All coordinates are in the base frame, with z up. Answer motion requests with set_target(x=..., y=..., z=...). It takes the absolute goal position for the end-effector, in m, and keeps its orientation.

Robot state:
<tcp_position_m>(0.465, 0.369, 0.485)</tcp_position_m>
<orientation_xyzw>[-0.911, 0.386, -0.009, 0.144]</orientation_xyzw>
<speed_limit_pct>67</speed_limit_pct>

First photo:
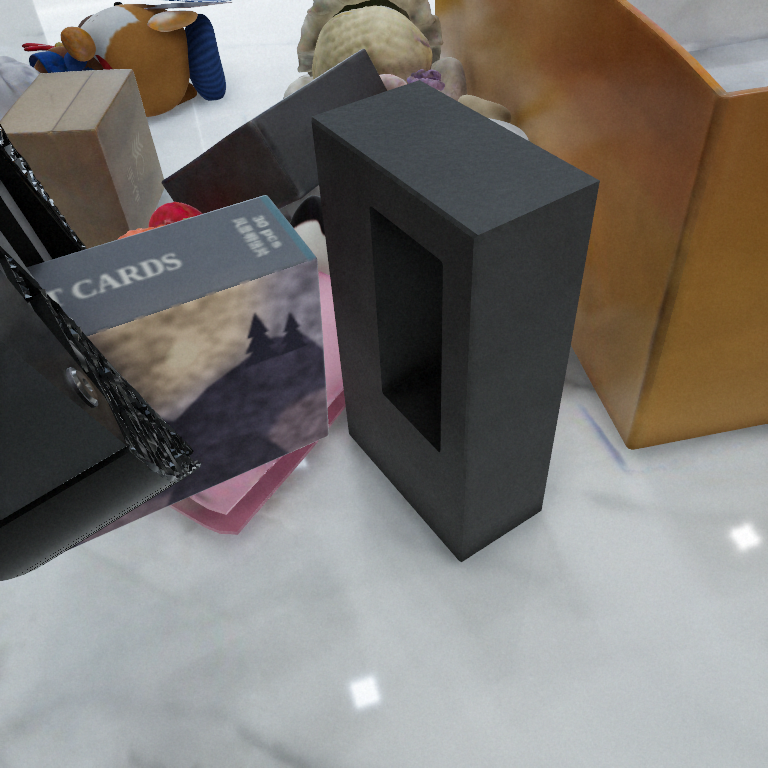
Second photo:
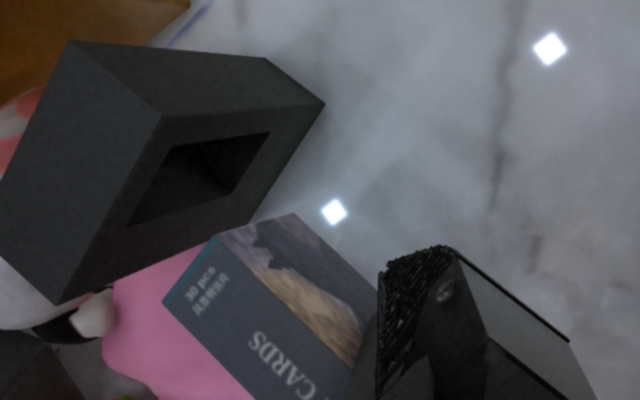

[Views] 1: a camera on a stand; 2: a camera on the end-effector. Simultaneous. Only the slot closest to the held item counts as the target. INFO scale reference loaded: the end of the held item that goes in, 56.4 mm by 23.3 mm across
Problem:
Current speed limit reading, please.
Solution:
67%
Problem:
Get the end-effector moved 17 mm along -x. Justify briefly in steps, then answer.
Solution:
Now at (0.465, 0.369, 0.485)
Move by (-0.017, 0.000, 0.000)
x: 0.465 - 0.017 = 0.448
y: 0.369 + 0.000 = 0.369
z: 0.485 + 0.000 = 0.485
Answer: set_target(x=0.448, y=0.369, z=0.485)
